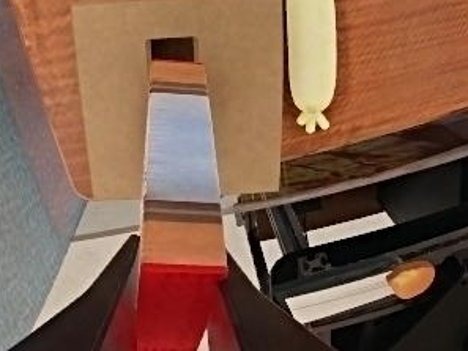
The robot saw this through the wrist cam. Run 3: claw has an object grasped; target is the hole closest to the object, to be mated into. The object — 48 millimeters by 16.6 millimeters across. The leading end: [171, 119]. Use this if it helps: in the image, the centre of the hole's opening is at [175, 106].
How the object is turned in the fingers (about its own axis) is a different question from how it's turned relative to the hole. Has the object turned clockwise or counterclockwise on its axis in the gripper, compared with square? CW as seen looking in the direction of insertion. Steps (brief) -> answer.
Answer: Across its leading end, its midline runs from [146, 118] to [195, 121]
Square in the fingers, that would run from [146, 120] to [195, 119]
So it's rolled about 6° clockwise
Answer: Clockwise

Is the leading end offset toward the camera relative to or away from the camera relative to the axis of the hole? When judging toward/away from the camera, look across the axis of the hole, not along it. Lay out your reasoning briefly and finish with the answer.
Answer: Leading end at [171, 119], hole at [175, 106]
Gap along the axis ≈ 9.9 mm
Pushed straight in, it lands at [171, 110]
Its miss has a component of 4.3 px away from the camera
Scale that way ≈ 2.63 px/mm
Offset = 4.3 / 2.63 = 1.6 mm
Answer: Away

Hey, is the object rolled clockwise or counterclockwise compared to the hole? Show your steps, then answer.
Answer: Across its leading end, its midline runs from [146, 118] to [195, 121]
Matched to the hole, that would run from [146, 121] to [195, 118]
So it's rolled about 8° clockwise
Answer: Clockwise

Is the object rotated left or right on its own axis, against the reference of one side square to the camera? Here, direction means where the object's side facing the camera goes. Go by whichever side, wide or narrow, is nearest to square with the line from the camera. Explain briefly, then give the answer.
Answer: Across its leading end, its midline runs from [146, 118] to [195, 121]
Square to the camera, that would run from [146, 120] to [195, 119]
So it's rolled about 6° right
Answer: Right

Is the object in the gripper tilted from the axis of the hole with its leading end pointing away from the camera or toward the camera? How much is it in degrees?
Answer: Toward, 19°

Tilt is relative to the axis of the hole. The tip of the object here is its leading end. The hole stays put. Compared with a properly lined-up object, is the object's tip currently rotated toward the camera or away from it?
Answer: The tip is rotated 19° toward the camera.
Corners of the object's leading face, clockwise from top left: [151, 57], [204, 61], [187, 170], [143, 168]
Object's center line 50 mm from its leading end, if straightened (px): [172, 191]
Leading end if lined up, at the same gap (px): [175, 115]
